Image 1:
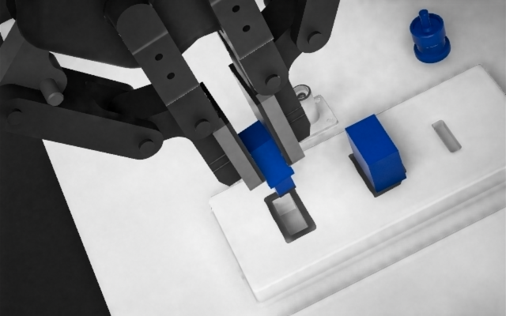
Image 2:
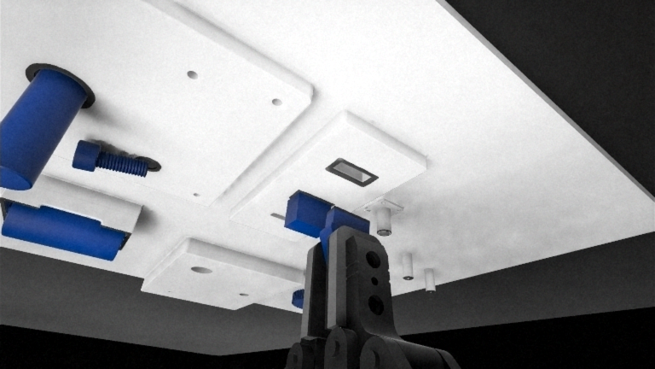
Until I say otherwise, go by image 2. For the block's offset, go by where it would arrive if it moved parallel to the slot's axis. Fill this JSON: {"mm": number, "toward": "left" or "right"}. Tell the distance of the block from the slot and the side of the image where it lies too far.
{"mm": 1.1, "toward": "left"}
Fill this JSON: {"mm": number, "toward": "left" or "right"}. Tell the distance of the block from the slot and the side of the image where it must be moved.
{"mm": 1.1, "toward": "right"}
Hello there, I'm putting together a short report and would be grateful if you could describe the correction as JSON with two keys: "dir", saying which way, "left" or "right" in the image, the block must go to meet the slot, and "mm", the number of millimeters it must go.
{"dir": "right", "mm": 1.1}
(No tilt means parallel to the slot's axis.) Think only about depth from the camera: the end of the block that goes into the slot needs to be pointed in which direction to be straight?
Toward the camera
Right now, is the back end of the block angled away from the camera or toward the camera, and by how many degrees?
Toward the camera, 7 degrees
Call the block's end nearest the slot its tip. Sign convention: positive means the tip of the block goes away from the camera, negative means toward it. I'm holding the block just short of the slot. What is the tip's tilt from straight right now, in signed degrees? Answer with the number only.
7
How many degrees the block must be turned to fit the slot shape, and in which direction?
7° clockwise
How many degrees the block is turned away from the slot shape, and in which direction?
7° counterclockwise
